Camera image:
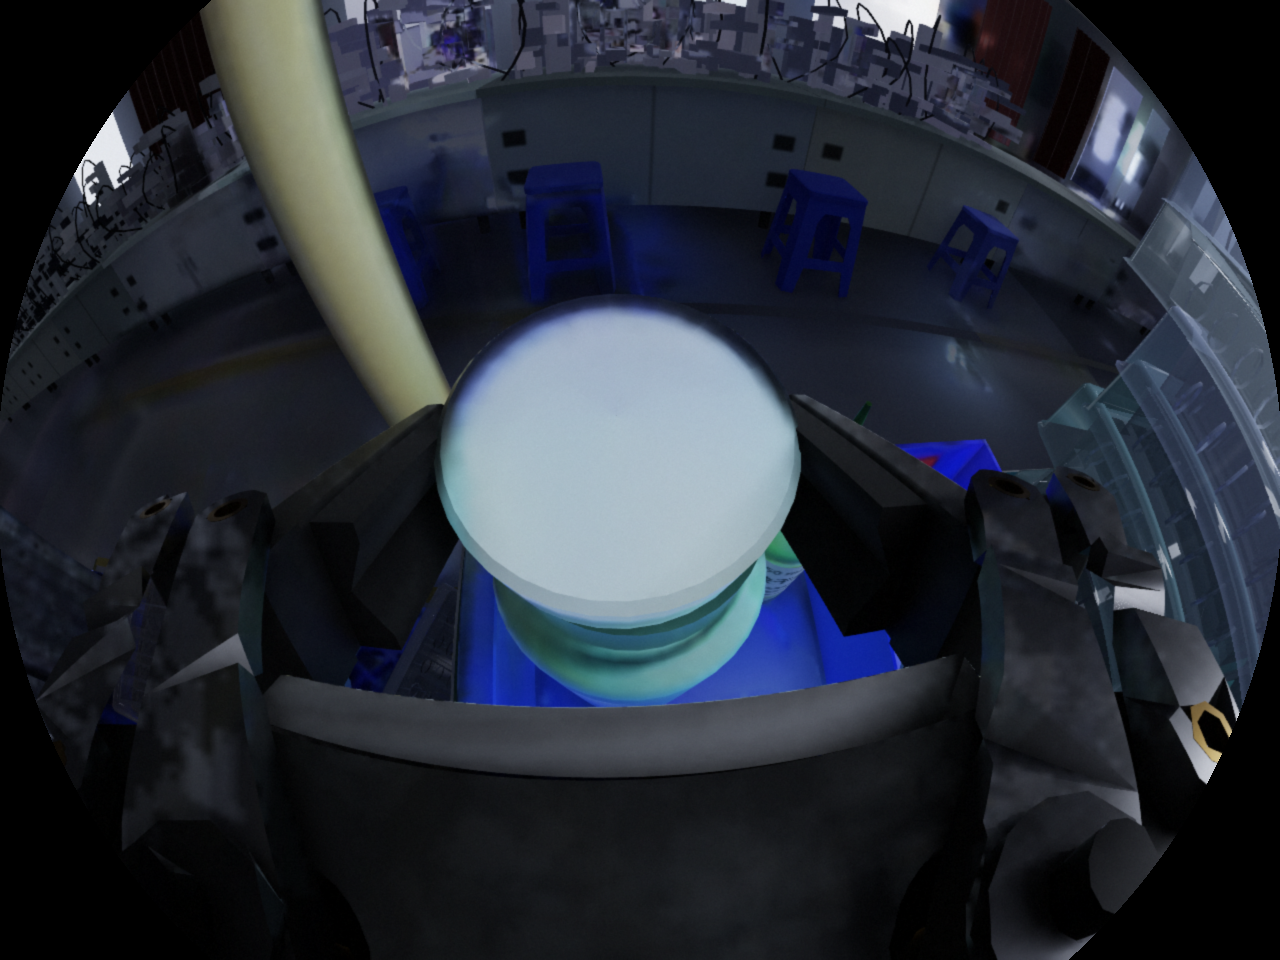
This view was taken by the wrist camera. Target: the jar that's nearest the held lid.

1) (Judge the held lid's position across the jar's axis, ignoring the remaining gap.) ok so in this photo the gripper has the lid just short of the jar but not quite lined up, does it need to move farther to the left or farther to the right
farther to the right
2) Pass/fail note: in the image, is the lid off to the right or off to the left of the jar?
Off to the left
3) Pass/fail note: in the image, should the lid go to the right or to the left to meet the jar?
To the right
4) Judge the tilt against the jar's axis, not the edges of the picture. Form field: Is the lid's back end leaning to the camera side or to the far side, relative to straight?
The back end leans 7.0° to the camera side.
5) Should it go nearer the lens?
Yes
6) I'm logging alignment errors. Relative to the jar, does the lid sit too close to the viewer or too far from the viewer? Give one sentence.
It sits too far from the viewer.
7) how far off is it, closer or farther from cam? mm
farther, 4 mm
